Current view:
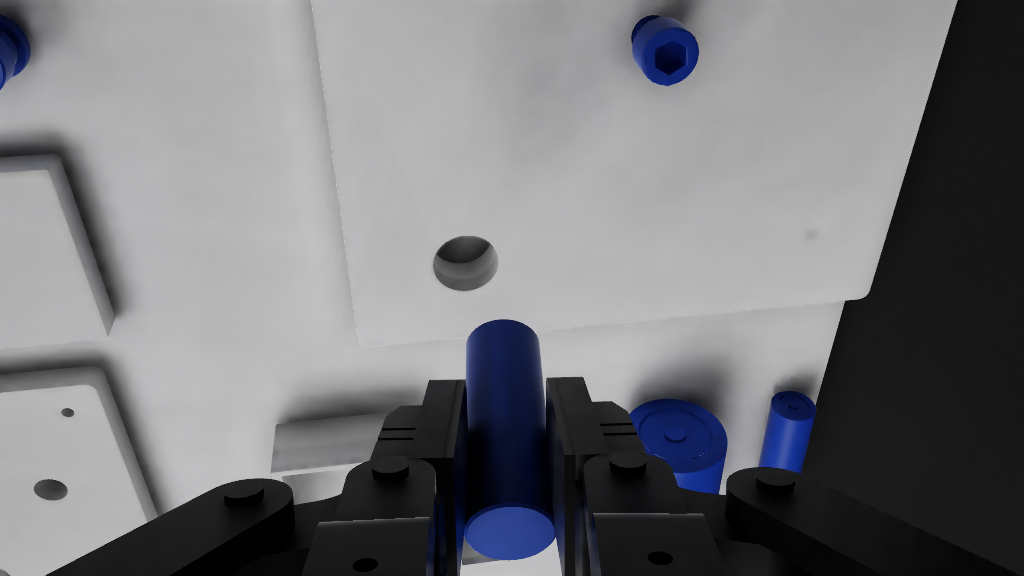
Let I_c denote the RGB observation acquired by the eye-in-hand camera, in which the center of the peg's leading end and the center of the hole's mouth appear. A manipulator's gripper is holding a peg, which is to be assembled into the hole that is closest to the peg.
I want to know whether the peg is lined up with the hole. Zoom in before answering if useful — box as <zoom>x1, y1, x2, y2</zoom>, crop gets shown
<zoom>150, 6, 720, 576</zoom>
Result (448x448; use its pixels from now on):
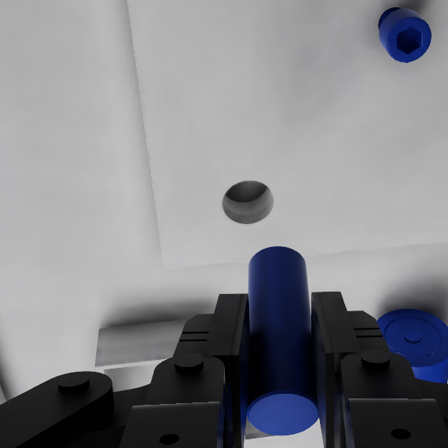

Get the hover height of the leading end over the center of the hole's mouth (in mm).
41.6 mm

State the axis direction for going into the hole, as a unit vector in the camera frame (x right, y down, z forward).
[-0.15, -0.57, 0.81]

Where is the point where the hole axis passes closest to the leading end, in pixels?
(264, 282)

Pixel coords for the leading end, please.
(277, 267)

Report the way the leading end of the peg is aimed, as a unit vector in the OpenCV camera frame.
[-0.04, -0.61, 0.79]

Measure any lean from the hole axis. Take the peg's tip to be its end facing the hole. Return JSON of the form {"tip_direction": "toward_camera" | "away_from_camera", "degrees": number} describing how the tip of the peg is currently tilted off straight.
{"tip_direction": "toward_camera", "degrees": 2}

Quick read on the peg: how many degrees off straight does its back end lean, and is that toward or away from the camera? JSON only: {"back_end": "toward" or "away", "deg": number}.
{"back_end": "away", "deg": 2}

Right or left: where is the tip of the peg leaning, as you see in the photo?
right

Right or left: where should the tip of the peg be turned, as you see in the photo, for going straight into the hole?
left

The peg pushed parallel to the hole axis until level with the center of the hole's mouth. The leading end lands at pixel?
(259, 188)

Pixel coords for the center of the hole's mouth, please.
(248, 202)

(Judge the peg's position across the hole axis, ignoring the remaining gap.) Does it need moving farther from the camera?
Yes.

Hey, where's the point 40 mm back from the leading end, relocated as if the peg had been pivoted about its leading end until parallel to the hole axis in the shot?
(301, 375)
